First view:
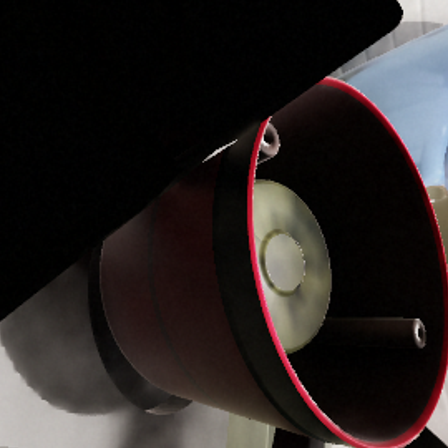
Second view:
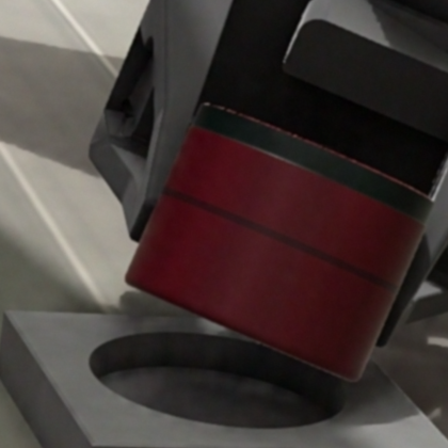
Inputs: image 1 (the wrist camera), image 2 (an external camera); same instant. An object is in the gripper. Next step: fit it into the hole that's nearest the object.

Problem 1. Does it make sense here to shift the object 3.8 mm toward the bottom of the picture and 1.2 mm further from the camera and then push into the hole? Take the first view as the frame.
No. Tilt the object's tail end 23 degrees further from the camera, pivoting on its leading end. Then make that move, and push it straight in.
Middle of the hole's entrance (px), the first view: [174, 292]
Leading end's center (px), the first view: [209, 274]
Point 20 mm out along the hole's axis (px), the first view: [231, 284]
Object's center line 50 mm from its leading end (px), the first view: [375, 247]
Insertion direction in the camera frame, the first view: [-0.88, 0.18, 0.45]
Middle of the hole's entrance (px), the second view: [217, 378]
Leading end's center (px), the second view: [239, 333]
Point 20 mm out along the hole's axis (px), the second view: [229, 306]
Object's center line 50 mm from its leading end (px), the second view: [316, 155]
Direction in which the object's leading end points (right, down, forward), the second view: [-0.40, 0.92, 0.04]
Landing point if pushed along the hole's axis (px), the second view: [231, 382]
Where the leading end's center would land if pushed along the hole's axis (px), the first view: [170, 280]
